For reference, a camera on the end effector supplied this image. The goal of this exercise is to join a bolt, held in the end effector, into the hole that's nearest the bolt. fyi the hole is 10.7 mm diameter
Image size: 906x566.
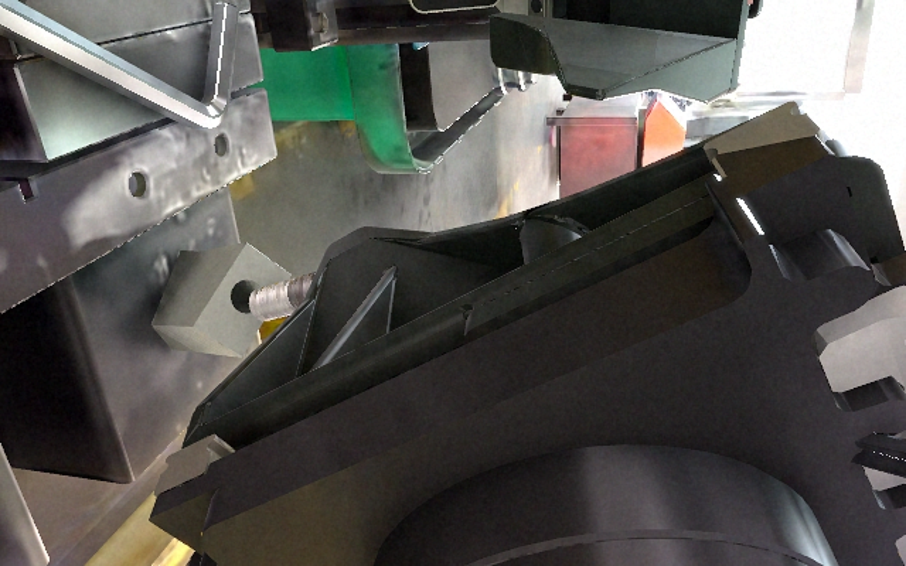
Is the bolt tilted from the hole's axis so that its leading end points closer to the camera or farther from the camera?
closer
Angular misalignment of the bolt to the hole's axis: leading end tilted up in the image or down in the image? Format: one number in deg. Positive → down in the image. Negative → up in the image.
8
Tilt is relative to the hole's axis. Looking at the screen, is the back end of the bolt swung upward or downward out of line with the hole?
upward
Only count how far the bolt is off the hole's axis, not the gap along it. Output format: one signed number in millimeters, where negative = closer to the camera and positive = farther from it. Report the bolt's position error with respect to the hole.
-5
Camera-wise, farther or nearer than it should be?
Nearer
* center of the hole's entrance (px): [247, 296]
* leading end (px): [260, 305]
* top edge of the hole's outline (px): [246, 279]
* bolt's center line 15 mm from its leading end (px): [295, 295]
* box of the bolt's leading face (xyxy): [246, 288, 274, 321]
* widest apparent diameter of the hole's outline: 34 px
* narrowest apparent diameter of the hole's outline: 33 px
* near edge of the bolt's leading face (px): [246, 304]
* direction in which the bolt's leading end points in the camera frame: [-0.79, 0.19, 0.58]
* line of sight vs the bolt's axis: 39 degrees
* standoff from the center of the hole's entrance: 21 mm
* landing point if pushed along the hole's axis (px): [233, 305]
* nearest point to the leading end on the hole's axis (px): [275, 295]
